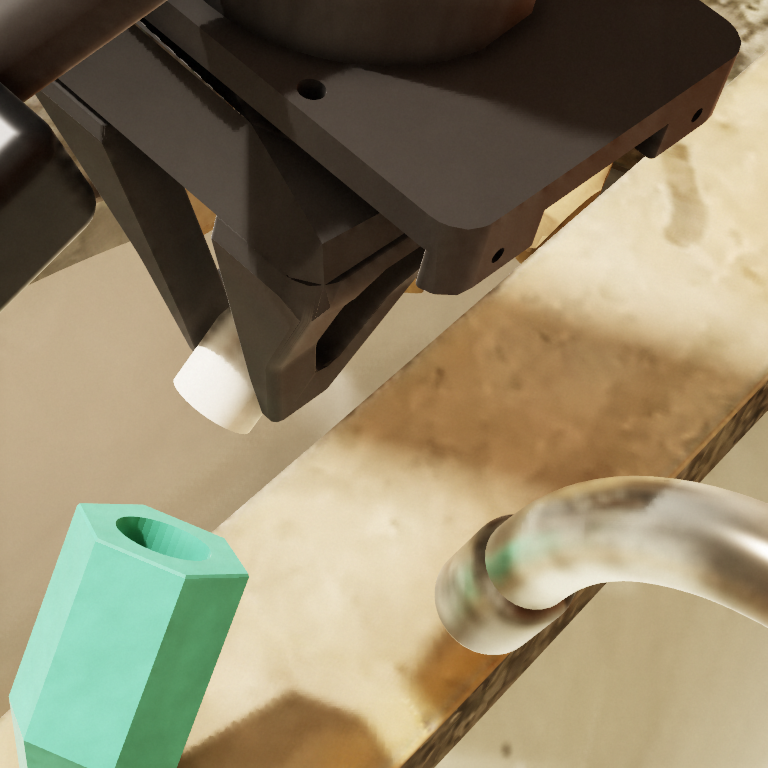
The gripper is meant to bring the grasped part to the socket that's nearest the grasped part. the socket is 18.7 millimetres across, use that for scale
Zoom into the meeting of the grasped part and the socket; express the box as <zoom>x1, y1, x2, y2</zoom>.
<zoom>40, 310, 340, 610</zoom>
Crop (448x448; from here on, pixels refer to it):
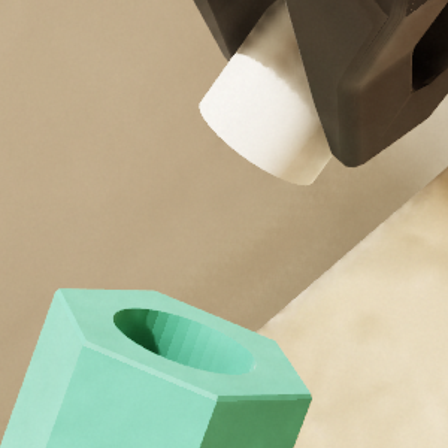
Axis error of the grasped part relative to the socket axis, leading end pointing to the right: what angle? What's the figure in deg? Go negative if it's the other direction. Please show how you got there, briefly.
Leading end at (257, 142)
10 mm back along its center line: (303, 77)
If it were straight, that would be at (284, 66)
The difference has a component of 21.1 px to the right
At about 8.25 px/mm, that's 21.1 / 8.25 = 2.6 mm
Its tail end leans asin(2.6 / 10) = 15° that way, so its leading end points to the left
Answer: -15
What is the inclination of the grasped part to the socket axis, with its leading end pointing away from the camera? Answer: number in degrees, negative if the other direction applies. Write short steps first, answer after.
If it were straight, the grasped part would be seen about 77° from end-on
It's seen about 74° from end-on
Its tail end leans 77 - 74 = 3° nearer to the camera, so its leading end points further from the camera
Answer: 3
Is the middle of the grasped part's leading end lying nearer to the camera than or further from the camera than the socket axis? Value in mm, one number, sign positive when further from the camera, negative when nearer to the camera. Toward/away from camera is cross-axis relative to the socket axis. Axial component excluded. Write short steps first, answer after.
Leading end at (257, 142), socket at (184, 340)
Gap along the axis ≈ 27.0 mm
Pushed straight in, it lands at (183, 341)
Its miss has a component of 0.5 px nearer to the camera
Scale that way ≈ 2.42 px/mm
Offset = 0.5 / 2.42 = 0.2 mm
Answer: -0.2
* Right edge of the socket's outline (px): (255, 366)
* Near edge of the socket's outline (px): (176, 362)
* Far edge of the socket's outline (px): (192, 320)
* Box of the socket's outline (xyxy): [113, 308, 256, 374]
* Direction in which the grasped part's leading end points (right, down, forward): [-0.58, 0.78, 0.22]
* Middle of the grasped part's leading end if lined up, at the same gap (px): (258, 142)
